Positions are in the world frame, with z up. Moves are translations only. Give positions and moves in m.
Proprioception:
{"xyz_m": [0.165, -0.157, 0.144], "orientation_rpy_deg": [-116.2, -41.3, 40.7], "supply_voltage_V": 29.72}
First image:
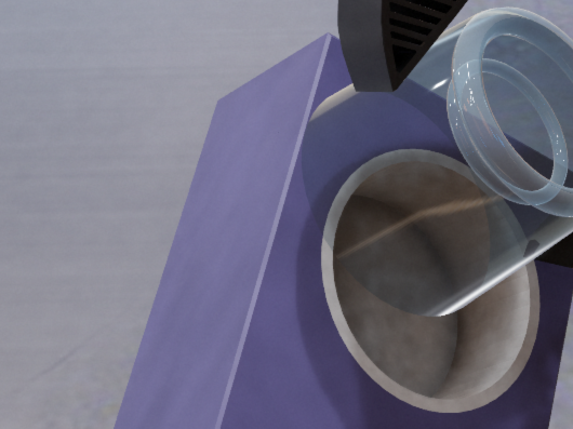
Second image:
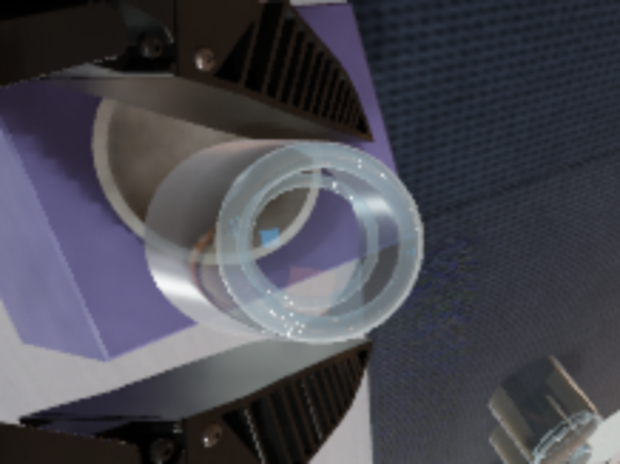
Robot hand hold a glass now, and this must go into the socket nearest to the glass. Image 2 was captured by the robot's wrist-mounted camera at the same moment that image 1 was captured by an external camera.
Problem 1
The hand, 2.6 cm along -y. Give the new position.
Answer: [0.165, -0.183, 0.144]
